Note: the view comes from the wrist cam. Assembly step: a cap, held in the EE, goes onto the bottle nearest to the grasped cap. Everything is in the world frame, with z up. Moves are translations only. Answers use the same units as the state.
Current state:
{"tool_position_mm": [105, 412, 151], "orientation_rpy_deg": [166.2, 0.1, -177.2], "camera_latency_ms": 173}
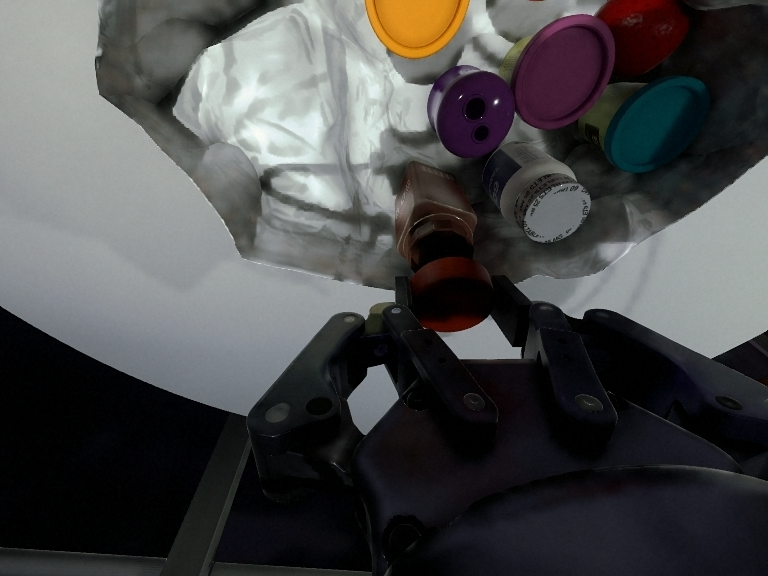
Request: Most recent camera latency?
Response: 173 ms
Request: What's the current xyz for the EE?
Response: [105, 412, 151]
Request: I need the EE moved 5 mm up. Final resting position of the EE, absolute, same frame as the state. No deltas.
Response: [105, 412, 156]
